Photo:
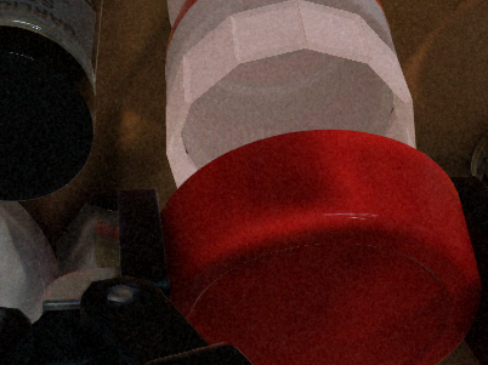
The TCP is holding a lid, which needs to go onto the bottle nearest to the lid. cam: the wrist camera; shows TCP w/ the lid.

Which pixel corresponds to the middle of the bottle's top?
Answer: (290, 153)
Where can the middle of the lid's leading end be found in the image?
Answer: (304, 241)
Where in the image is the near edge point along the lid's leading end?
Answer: (284, 130)
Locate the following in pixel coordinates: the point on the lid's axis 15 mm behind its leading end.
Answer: (313, 307)
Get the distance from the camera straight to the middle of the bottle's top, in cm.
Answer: 17.7 cm
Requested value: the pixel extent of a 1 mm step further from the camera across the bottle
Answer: 4.1
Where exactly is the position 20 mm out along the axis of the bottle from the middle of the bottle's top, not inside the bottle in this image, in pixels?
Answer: (302, 220)
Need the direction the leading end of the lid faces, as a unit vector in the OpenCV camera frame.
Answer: [0.01, -0.79, 0.62]
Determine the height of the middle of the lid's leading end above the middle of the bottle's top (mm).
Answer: 21 mm
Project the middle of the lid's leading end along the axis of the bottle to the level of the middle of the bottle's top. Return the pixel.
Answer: (291, 169)
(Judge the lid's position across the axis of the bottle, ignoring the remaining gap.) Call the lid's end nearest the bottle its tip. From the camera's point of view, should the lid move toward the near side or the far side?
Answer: Toward the near side.
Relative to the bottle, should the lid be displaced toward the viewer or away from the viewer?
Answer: Toward the viewer
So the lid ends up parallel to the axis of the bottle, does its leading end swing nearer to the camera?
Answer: No
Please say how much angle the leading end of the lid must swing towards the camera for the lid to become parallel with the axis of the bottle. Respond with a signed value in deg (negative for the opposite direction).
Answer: -7
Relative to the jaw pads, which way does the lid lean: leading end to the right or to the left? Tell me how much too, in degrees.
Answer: Right, 3°
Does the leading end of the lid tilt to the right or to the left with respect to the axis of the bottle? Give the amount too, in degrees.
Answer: Right, 1°
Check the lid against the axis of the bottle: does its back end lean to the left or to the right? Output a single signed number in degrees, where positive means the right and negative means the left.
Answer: -1
